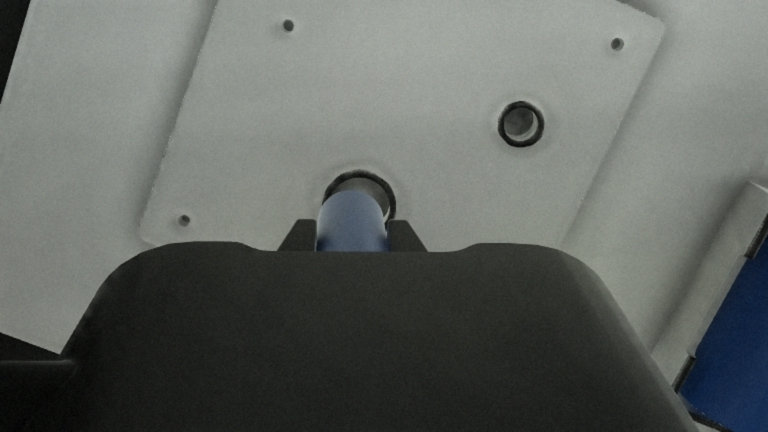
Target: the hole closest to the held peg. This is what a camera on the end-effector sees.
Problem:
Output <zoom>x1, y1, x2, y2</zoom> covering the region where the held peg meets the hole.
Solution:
<zoom>280, 70, 470, 260</zoom>
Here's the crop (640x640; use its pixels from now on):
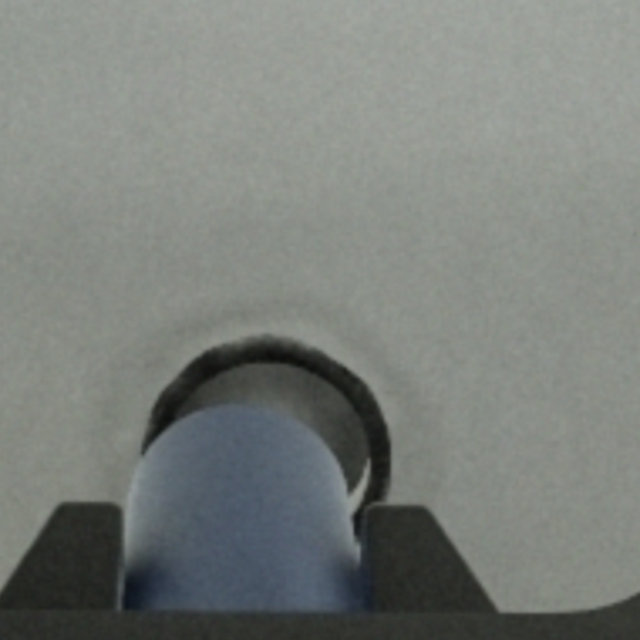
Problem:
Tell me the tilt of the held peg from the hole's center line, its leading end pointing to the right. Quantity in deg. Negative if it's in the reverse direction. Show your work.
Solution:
Leading end at (238, 507)
20 mm back along its center line: (241, 597)
If it were straight, that would be at (223, 595)
The difference has a component of 18.2 px to the right
At about 15.55 px/mm, that's 18.2 / 15.55 = 1.2 mm
Its back end leans asin(1.2 / 20) = 3° that way, so its leading end points to the left
Answer: -3
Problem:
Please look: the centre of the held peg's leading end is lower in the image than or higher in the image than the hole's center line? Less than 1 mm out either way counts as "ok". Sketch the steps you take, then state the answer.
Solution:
Leading end at (238, 507), hole at (267, 462)
Gap along the axis ≈ 34.2 mm
Pushed straight in, it lands at (258, 390)
Its miss has a component of 71.2 px toward the top of the picture
Scale that way ≈ 11.75 px/mm
Offset = 71.2 / 11.75 = 6.1 mm
Answer: Higher
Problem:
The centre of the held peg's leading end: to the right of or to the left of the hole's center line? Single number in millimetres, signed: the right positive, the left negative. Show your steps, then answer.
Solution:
Leading end at (238, 507), hole at (267, 462)
Gap along the axis ≈ 34.2 mm
Pushed straight in, it lands at (258, 390)
Its miss has a component of 8.1 px to the left
Scale that way ≈ 12.14 px/mm
Offset = 8.1 / 12.14 = 0.7 mm
Answer: -0.7
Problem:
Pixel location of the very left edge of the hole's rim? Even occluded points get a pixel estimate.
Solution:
(164, 461)
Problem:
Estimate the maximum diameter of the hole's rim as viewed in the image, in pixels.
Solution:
204 px
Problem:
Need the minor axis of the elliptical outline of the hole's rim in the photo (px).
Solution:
196 px
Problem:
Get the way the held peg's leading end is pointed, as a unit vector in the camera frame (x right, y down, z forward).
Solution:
[-0.05, -0.28, 0.96]
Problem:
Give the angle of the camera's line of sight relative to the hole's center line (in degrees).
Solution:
16 deg
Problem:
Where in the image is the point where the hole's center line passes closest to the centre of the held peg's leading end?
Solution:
(248, 589)
